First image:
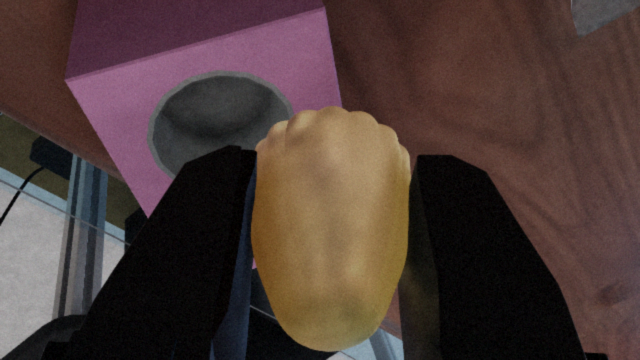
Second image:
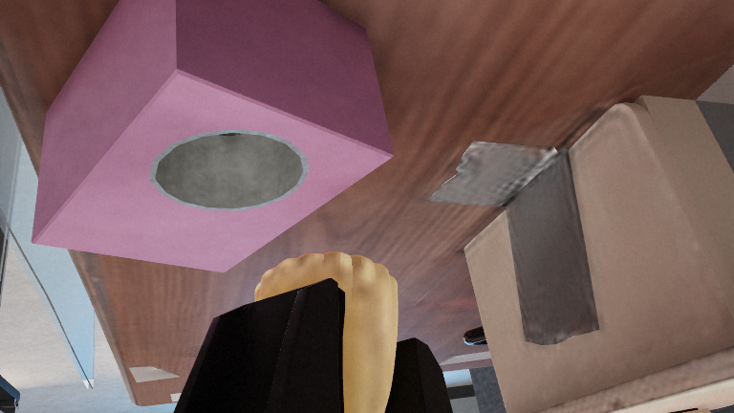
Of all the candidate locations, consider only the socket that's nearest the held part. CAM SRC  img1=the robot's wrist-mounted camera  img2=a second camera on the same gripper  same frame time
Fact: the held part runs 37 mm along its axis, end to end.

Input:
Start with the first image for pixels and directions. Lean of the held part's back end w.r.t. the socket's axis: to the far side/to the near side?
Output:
near side
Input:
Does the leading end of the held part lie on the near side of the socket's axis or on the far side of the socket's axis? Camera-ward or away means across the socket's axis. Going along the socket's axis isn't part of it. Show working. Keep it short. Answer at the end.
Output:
The first image: leading end at (328, 172), socket at (223, 135)
The second image: leading end at (327, 290), socket at (231, 174)
Let g be the gap along the axis, d the offset away from the first image's camera, and s the offset to the right in the first image
s ≈ 19.4 mm
In the first image it looks 10.5 mm out along the axis: 0.61 g + 0.79 d - 0.1 s = 10.5
In the second image it looks 26.7 mm out along the axis: 0.85 g + 0.43 d + 0.3 s = 26.7
Solving: g = 27.2 mm, d = -5.3 mm
Answer: near side
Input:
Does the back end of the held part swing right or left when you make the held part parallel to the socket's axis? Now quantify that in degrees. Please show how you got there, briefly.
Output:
Leading end at (328, 172)
30 mm back along its center line: (328, 296)
If it were straight, that would be at (378, 298)
The difference has a component of 47.6 px left
At about 6.51 px/mm, that's 47.6 / 6.51 = 7.3 mm
Its back end leans asin(7.3 / 30) = 14° that way, so its leading end points right
Answer: right, 14 degrees
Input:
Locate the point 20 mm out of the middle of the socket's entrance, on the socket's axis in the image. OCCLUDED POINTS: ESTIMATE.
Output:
(234, 193)
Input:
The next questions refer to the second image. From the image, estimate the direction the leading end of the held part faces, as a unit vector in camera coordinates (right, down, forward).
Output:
[-0.06, -0.75, 0.66]
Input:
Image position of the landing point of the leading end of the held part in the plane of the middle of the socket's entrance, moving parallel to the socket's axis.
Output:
(312, 184)
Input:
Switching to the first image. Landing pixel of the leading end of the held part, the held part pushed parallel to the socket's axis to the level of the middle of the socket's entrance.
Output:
(298, 95)
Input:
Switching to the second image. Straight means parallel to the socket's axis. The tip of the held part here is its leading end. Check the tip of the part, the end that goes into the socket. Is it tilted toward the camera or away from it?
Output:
Away from it
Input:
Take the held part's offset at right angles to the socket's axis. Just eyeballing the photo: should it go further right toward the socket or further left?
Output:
It should go further left.
